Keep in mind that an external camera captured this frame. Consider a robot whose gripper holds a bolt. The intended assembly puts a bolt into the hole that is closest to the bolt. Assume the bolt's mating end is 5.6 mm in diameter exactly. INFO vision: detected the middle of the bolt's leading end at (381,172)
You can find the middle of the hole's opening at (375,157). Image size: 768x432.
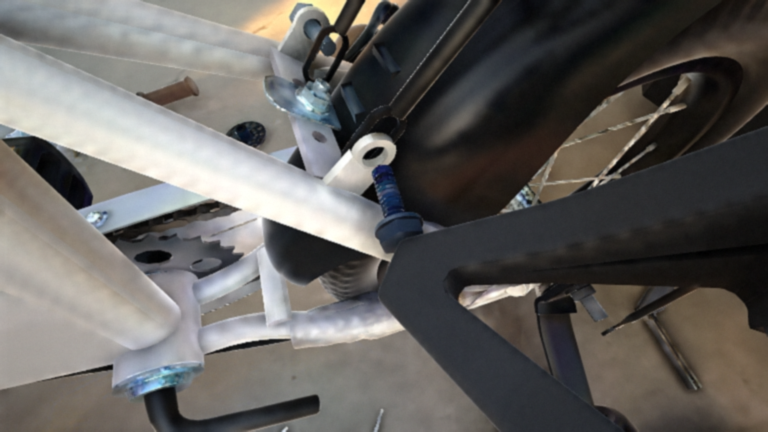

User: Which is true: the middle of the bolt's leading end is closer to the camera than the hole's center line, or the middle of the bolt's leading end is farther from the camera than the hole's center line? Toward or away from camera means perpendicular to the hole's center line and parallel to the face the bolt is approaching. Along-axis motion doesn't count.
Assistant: Farther
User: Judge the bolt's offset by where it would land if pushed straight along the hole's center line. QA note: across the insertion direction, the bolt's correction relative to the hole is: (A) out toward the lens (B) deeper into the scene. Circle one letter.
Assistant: A
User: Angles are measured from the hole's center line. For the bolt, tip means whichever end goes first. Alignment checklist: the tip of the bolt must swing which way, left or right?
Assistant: left
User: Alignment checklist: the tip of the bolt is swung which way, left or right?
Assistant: right
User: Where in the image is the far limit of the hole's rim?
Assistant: (379,164)
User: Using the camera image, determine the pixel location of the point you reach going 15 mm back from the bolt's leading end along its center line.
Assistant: (396,218)
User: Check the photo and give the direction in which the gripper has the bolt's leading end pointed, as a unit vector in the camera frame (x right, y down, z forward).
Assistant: [-0.23, -0.83, 0.51]
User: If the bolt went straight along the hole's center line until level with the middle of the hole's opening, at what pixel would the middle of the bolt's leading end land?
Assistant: (377,162)
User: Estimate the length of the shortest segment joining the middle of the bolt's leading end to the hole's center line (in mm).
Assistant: 2.2
